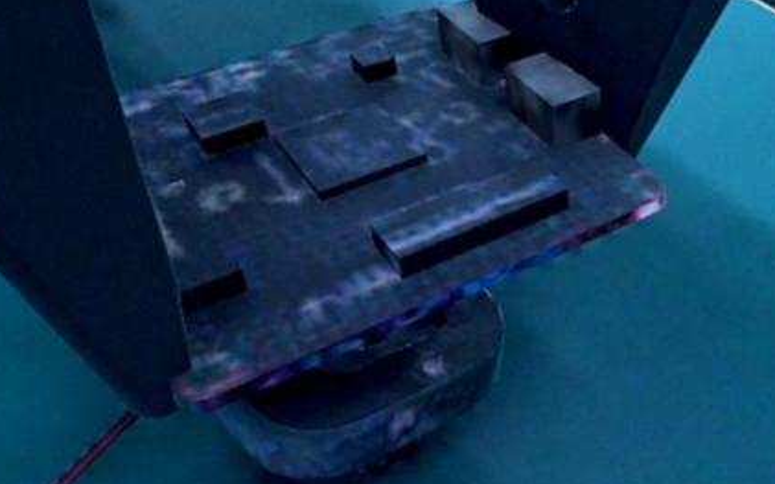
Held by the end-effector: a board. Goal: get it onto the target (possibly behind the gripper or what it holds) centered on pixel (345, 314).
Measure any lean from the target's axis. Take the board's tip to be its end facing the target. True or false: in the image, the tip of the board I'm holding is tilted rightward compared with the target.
True
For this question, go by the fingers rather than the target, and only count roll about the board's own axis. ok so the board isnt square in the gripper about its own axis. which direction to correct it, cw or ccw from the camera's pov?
ccw
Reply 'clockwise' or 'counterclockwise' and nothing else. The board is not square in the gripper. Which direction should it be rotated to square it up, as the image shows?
counterclockwise
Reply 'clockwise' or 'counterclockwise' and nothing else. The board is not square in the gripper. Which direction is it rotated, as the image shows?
clockwise
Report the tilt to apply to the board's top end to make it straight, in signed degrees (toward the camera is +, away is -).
-3°
